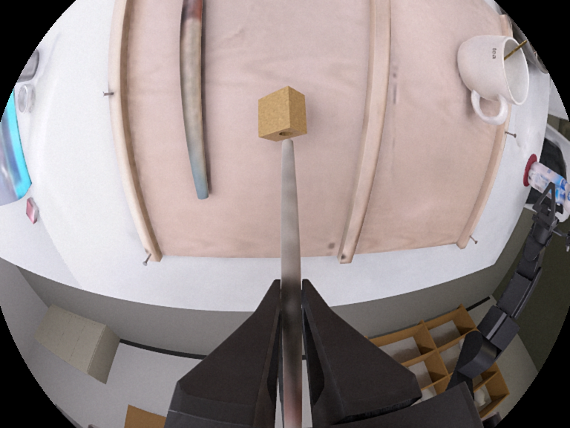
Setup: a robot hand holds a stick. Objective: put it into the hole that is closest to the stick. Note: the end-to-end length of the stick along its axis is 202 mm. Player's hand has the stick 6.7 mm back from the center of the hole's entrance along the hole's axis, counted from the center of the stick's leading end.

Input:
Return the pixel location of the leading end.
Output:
x=287, y=142

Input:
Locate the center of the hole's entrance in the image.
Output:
x=285, y=133

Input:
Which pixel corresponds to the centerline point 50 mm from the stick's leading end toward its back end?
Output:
x=289, y=208

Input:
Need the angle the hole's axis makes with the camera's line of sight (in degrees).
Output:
72°

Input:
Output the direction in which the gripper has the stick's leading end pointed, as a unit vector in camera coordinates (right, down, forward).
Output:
[-0.02, -0.93, 0.36]

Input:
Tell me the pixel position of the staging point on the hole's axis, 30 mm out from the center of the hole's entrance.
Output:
x=287, y=175

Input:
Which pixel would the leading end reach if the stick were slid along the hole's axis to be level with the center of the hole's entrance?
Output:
x=287, y=133

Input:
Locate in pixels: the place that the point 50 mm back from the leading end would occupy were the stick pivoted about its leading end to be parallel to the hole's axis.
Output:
x=290, y=214

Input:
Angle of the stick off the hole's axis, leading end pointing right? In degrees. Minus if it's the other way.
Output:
0

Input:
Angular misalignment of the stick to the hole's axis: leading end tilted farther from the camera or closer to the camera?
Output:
Farther

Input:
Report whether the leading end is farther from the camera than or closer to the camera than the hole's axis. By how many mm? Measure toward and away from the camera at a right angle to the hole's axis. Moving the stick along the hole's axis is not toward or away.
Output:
Can't tell exactly from this view: somewhere between 2.0 mm closer and 9.0 mm farther. I'd look again from closer, or from another side.
